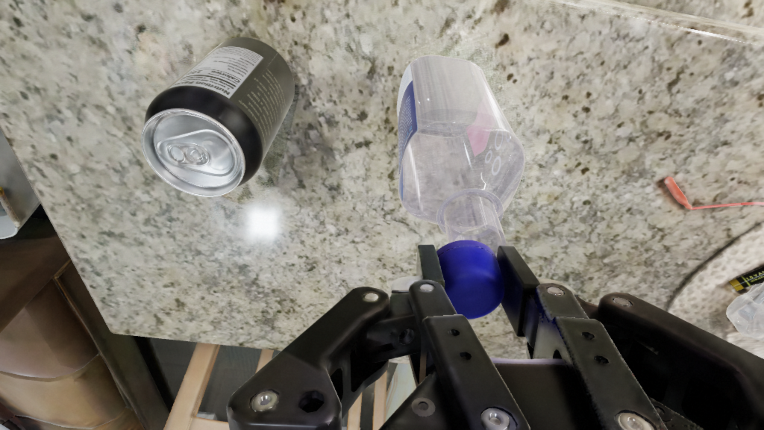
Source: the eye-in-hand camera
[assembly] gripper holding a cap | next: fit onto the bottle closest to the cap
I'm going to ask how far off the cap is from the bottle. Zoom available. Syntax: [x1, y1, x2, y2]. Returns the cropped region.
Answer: [390, 190, 550, 350]
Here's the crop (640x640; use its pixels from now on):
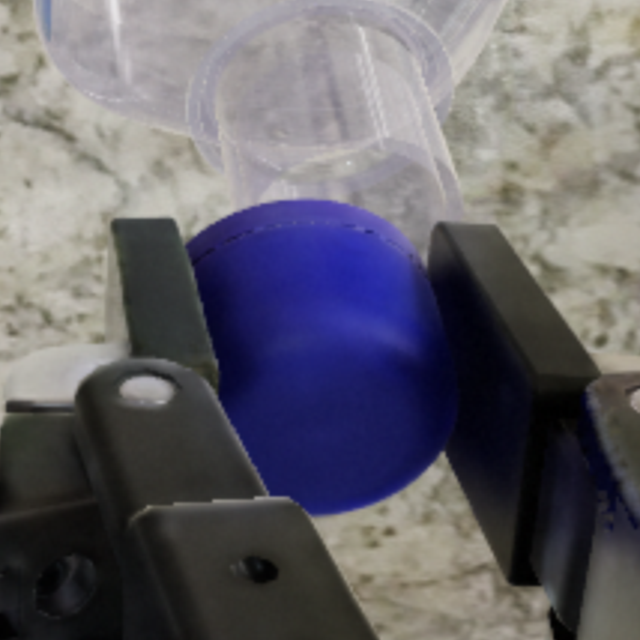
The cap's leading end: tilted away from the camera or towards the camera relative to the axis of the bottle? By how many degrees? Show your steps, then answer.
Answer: If it were straight, the cap would be seen about 48° from end-on
It's seen about 43° from end-on
Its back end leans 48 - 43 = 5° towards the camera, so its leading end points away from the camera
Answer: away, 5°
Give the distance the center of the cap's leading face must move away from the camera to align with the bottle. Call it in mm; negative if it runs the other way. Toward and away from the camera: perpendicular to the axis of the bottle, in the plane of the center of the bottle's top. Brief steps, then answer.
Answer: Leading end at x=290, y=303, bottle at x=348, y=221
Gap along the axis ≈ 5.2 mm
Pushed straight on, it lands at x=283, y=270
Its miss has a component of 36.5 px away from the camera
Scale that way ≈ 6.16 px/mm
Offset = 36.5 / 6.16 = 5.9 mm
Answer: -5.9
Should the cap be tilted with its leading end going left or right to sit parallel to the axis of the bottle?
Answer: right
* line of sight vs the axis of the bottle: 45°
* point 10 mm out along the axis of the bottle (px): x=364, y=286
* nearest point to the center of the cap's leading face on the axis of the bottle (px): x=356, y=254
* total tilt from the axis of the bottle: 5°
